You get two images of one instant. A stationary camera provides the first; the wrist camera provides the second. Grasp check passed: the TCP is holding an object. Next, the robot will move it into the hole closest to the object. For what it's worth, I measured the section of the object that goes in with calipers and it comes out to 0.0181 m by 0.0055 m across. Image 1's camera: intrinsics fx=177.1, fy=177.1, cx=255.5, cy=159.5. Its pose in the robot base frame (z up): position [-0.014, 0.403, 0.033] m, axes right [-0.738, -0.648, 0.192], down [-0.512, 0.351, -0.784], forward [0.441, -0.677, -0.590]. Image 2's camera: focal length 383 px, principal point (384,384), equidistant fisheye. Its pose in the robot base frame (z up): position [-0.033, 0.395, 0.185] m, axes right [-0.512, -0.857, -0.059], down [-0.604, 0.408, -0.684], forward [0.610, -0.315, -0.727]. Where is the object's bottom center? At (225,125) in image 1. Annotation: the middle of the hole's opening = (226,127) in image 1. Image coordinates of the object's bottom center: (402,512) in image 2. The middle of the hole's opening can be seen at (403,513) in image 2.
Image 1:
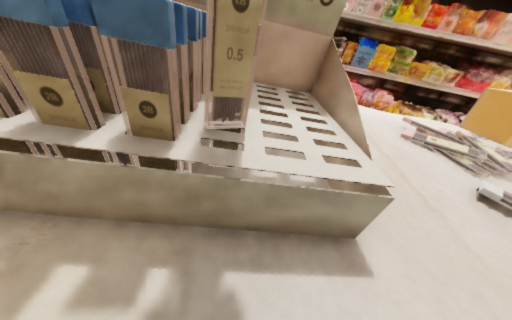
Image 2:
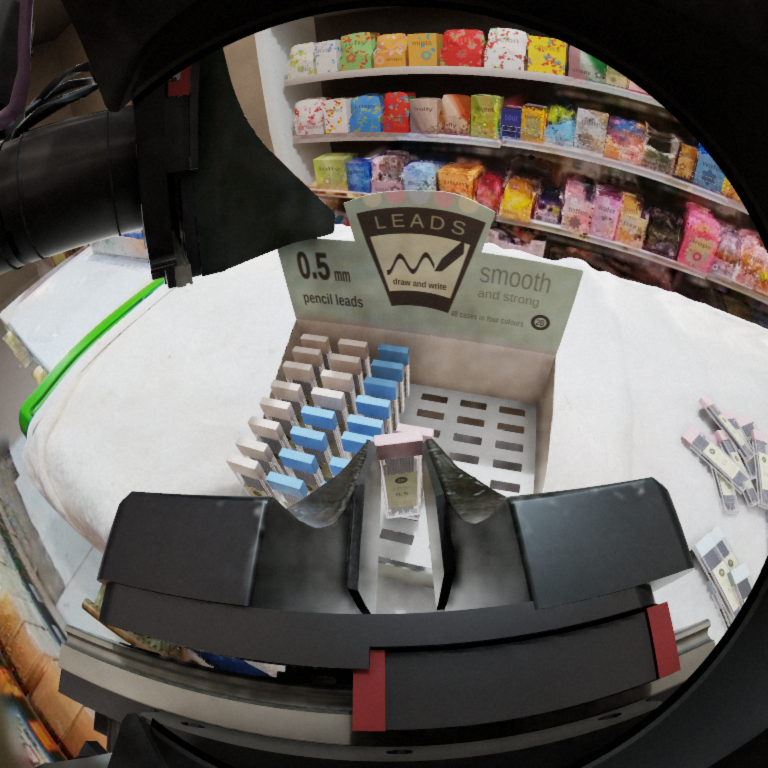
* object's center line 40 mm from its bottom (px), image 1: (236,14)
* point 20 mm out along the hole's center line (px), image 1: (230,82)
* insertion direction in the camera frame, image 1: [-0.19, 0.78, 0.59]
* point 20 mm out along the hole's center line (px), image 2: (402,497)
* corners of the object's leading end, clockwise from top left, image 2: (385,510), (418,506), (420,515), (386,519)
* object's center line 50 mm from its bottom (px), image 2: (400,468)
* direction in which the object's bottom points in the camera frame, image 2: [0.06, 0.66, 0.75]
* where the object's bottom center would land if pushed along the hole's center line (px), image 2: (402,513)
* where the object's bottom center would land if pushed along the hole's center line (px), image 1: (225,128)
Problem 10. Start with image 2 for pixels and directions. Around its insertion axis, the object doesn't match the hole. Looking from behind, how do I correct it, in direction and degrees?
Clockwise by 21°
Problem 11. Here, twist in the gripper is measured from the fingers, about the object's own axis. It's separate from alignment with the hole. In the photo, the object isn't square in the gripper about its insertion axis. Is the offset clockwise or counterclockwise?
Counterclockwise
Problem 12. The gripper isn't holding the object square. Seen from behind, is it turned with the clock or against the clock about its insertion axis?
It's turned against the clock.
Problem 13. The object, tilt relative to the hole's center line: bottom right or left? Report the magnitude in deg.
0 degrees
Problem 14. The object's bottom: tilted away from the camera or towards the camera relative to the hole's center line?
away
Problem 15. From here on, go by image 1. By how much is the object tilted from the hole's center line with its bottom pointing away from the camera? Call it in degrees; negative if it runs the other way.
2
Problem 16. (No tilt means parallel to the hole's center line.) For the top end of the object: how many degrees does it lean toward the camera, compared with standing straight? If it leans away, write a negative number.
+2°
